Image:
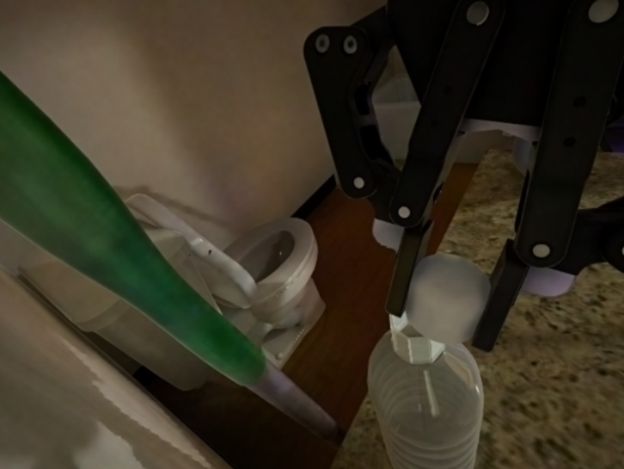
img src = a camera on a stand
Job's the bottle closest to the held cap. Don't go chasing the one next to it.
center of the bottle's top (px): (415, 317)
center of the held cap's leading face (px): (440, 312)
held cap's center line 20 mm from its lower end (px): (451, 280)
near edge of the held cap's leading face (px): (443, 344)
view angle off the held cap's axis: 37.8°
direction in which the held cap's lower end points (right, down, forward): [0.07, 0.75, 0.65]
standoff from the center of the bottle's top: 5.2 mm
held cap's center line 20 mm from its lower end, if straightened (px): (440, 278)
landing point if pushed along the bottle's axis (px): (441, 320)
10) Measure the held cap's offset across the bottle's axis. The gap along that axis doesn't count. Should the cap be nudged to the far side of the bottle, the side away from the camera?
Yes
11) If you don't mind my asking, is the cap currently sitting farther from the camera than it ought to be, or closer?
closer
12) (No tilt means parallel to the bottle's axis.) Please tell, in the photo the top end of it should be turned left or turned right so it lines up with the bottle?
left
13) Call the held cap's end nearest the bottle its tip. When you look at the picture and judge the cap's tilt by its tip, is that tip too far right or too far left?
The tip is too far left.
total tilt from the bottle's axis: 10.7°
